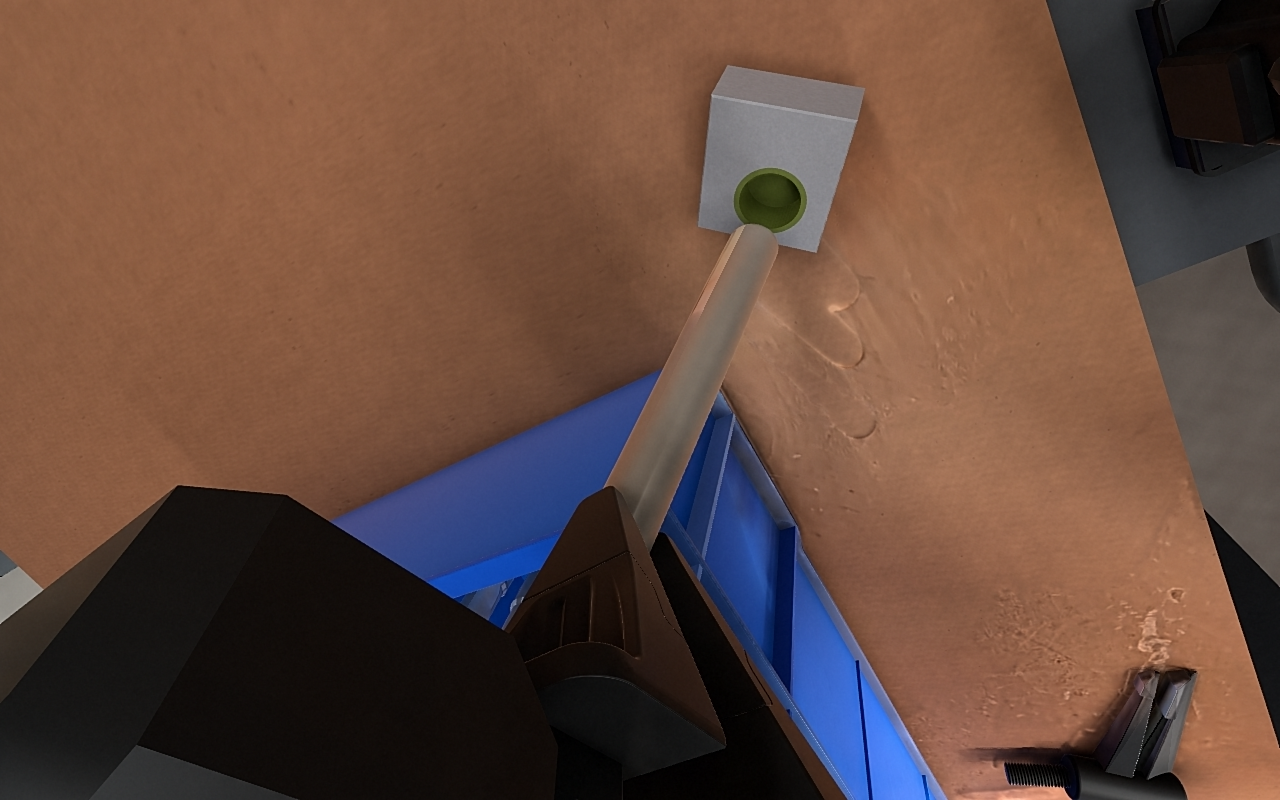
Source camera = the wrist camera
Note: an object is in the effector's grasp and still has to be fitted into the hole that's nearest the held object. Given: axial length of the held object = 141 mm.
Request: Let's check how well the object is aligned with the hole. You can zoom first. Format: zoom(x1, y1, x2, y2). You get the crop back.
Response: zoom(600, 80, 920, 400)
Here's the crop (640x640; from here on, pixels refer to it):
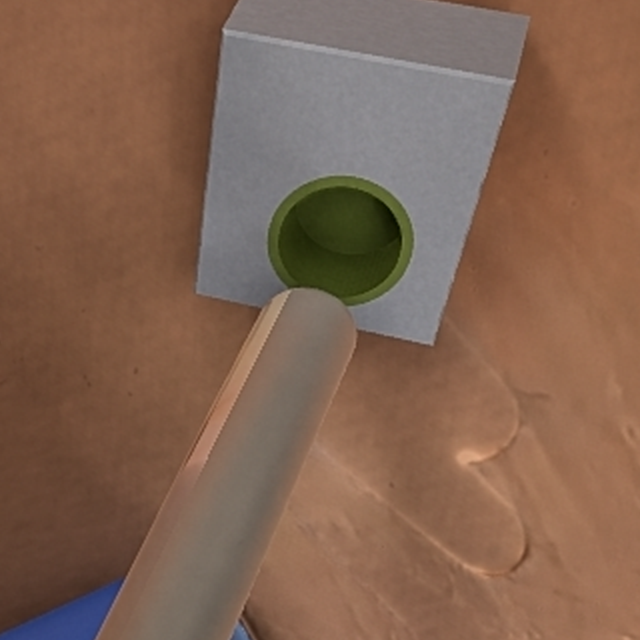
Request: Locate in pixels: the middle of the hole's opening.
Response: (338, 244)
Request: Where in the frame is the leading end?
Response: (309, 324)
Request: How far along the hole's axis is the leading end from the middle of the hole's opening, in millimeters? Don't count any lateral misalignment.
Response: 23 mm
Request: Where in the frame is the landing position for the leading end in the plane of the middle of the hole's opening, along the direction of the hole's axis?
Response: (335, 251)
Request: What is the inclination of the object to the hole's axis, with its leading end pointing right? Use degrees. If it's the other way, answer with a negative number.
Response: 4
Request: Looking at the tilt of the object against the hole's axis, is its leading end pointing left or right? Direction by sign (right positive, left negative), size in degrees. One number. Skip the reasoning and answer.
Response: 4
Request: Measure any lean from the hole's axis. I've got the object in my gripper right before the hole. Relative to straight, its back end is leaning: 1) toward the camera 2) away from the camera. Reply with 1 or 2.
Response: 2
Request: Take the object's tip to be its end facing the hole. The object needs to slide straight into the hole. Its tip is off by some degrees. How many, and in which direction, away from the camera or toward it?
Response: 5 degrees, toward the camera.
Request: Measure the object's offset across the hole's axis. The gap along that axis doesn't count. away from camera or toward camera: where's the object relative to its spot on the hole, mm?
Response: away from camera, 2 mm
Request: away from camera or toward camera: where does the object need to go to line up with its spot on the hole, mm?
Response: toward camera, 2 mm
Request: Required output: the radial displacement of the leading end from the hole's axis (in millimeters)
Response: 2 mm
